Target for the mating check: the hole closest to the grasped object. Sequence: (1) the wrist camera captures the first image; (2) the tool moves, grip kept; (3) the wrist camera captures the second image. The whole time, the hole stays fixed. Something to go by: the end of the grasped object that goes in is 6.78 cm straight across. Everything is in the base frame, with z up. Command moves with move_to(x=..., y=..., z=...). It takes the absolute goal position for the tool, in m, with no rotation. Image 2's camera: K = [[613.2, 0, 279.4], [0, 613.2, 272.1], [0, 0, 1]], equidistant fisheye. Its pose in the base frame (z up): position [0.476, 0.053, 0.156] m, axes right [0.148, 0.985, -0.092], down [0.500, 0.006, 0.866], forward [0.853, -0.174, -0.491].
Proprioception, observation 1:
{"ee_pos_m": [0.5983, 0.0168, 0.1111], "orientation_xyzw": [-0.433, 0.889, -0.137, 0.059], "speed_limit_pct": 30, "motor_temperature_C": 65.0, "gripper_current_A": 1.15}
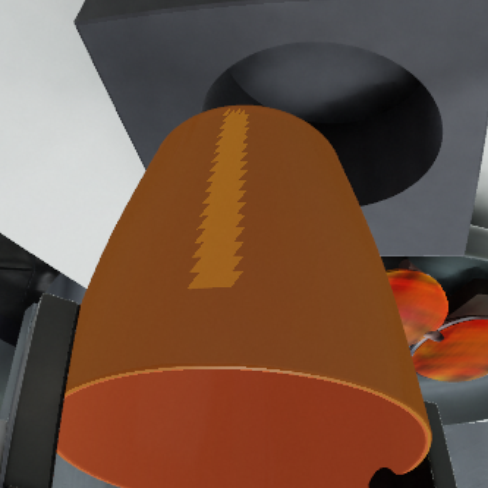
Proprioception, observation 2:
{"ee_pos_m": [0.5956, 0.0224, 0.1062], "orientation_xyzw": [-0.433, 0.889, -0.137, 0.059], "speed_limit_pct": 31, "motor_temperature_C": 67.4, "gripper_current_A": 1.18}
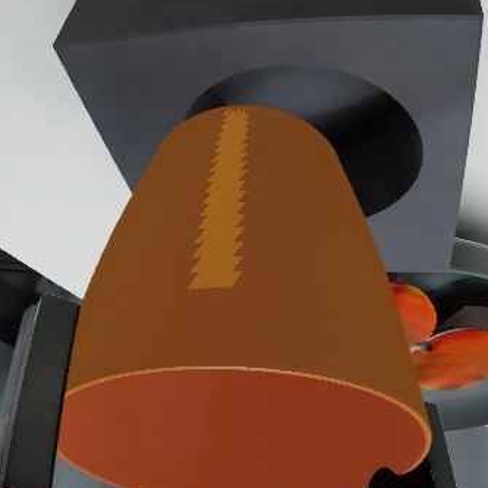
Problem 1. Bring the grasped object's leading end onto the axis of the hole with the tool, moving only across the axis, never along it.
move_to(x=0.5985, y=0.0362, z=0.1062)
